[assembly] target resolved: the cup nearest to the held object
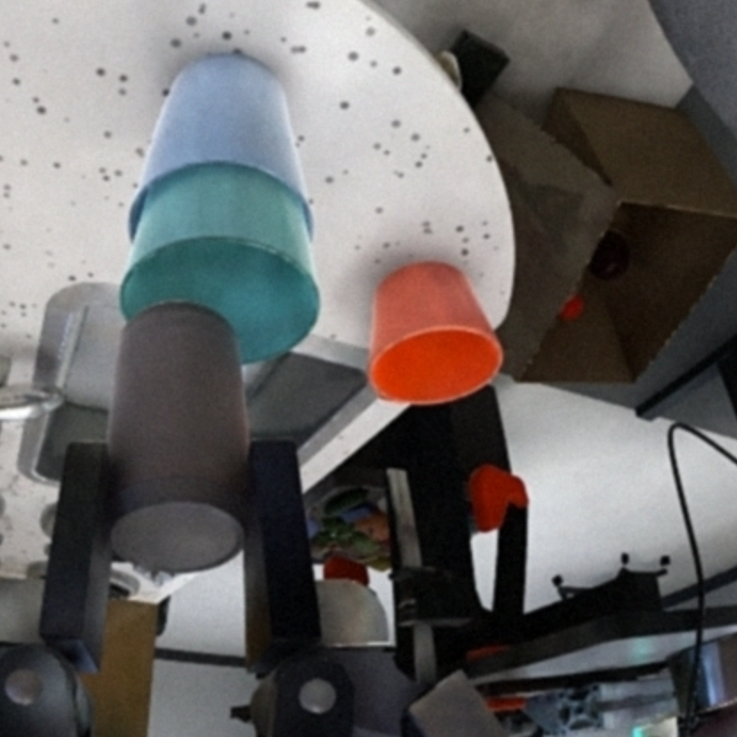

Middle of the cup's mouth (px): (219, 308)
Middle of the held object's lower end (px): (178, 340)
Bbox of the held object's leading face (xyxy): [124, 296, 232, 379]
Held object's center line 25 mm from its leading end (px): (178, 419)
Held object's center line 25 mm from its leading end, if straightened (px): (169, 436)
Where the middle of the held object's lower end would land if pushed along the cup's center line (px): (181, 308)
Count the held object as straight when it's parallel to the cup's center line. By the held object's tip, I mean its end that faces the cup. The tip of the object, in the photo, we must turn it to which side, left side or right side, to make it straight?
right
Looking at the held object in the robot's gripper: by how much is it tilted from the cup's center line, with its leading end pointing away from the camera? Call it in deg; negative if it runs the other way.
14
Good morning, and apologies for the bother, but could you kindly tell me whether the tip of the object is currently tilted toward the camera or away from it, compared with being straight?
Away
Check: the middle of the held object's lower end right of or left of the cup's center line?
Left
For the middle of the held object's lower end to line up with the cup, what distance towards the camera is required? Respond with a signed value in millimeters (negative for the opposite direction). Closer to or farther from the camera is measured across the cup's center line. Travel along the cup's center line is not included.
1
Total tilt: 15°
